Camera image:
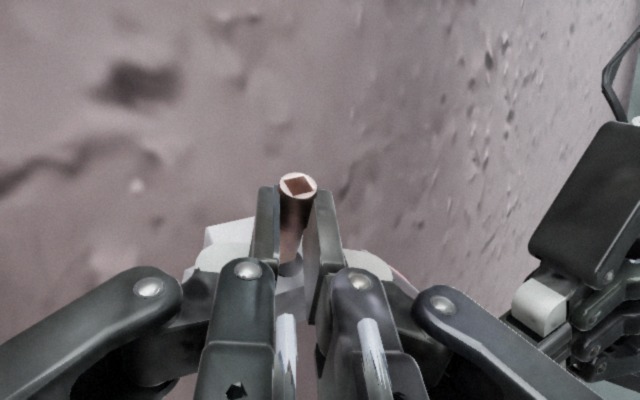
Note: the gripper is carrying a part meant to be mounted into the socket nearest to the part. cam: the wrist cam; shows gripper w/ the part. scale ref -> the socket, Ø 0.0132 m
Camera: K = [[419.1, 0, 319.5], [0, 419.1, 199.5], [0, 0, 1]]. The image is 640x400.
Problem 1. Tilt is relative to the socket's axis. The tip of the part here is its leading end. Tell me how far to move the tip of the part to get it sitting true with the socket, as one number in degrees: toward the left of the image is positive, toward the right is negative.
6°

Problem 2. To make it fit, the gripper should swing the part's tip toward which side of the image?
Left

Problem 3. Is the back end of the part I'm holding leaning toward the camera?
No.

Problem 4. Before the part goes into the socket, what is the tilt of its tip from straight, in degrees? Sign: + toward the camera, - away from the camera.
+4°

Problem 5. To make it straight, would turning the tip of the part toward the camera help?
No

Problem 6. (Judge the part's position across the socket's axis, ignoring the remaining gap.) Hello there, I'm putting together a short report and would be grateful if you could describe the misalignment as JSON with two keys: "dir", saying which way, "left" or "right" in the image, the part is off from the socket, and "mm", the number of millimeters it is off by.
{"dir": "left", "mm": 1}

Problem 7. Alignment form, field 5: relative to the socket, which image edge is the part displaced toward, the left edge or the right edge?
Left edge

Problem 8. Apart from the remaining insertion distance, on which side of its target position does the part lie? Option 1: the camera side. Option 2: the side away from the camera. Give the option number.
1
